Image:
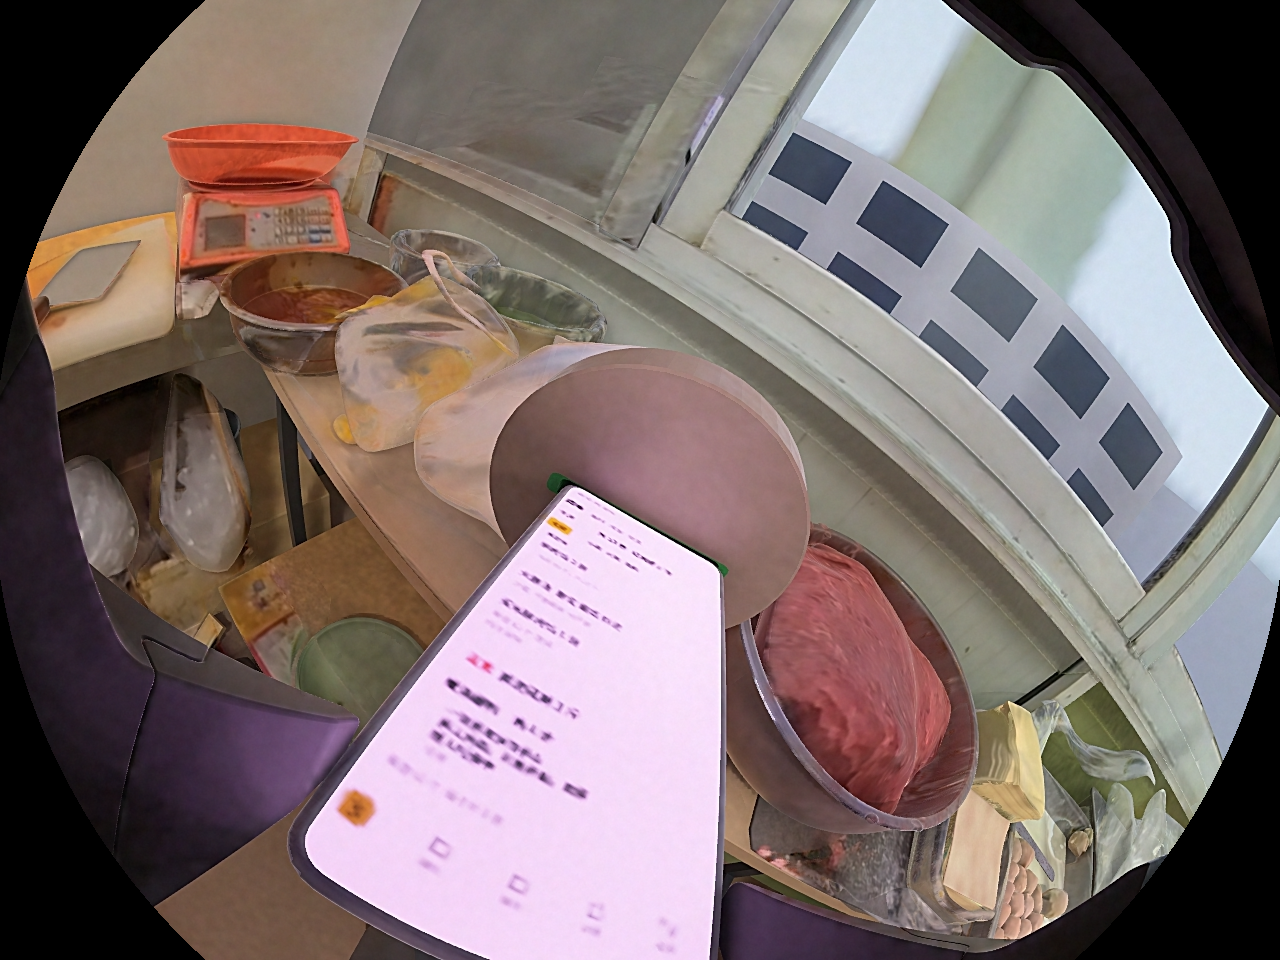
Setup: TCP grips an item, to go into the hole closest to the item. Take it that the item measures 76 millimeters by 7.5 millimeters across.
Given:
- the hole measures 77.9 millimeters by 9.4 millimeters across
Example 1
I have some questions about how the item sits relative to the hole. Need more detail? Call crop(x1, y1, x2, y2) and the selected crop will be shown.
crop(220, 180, 1000, 960)
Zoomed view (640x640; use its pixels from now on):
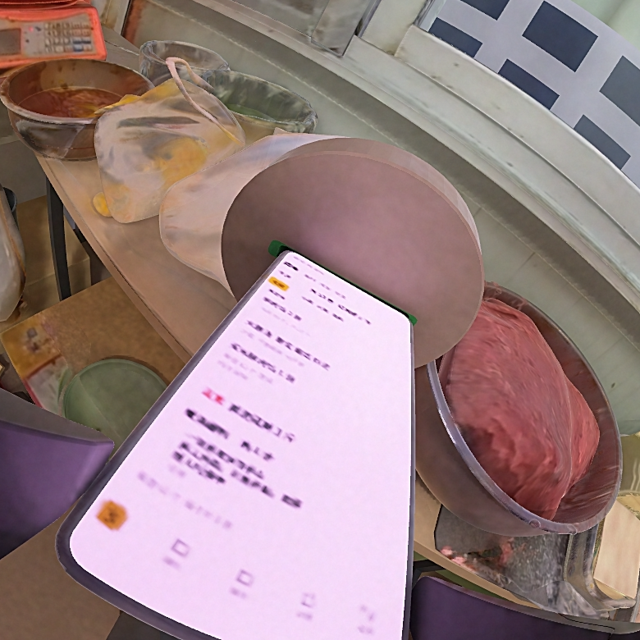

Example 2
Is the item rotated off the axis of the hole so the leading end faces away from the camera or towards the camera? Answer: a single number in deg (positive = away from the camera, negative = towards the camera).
13

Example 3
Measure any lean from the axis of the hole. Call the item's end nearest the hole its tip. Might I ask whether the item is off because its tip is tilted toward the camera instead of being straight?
No
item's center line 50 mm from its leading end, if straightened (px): [321, 360]
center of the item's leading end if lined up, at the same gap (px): [342, 288]

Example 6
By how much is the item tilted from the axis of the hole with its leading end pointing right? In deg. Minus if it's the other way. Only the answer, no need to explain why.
-1
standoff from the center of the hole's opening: 2 mm

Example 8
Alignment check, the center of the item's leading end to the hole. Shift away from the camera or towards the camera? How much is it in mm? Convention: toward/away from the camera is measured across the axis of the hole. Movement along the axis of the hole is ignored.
away, 2 mm
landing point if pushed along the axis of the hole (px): [349, 285]
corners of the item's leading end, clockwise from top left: [292, 248], [408, 315], [401, 324], [286, 259]
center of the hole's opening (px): [343, 286]
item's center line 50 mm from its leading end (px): [331, 342]
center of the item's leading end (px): [348, 288]
